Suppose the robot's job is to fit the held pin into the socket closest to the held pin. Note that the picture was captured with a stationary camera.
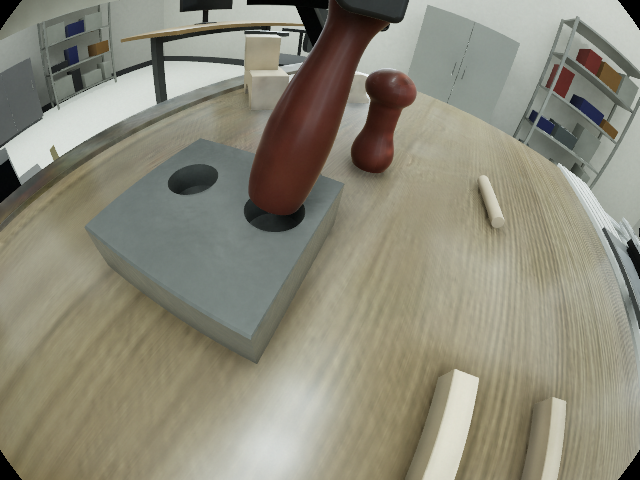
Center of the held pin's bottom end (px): (273, 198)
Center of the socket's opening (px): (274, 209)
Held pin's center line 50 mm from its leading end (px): (345, 37)
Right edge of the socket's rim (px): (305, 210)
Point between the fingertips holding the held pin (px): (365, 20)
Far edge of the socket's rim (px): (275, 190)
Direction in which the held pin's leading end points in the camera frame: [-0.40, 0.69, 0.61]
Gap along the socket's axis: 4 mm
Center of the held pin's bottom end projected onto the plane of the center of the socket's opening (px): (273, 208)
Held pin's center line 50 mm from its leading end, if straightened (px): (288, 22)
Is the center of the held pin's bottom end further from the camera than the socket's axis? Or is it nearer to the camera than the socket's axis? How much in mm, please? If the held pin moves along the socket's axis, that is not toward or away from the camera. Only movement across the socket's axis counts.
0 mm
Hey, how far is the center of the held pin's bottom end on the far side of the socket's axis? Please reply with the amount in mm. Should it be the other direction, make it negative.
0
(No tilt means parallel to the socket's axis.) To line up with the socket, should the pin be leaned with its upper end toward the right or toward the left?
Its upper end should be leaned toward the left.
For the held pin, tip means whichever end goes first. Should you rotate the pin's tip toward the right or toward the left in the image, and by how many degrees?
Toward the right, 16°
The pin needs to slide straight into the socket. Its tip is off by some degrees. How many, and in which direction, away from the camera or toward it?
4 degrees, toward the camera.
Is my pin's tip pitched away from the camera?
No.
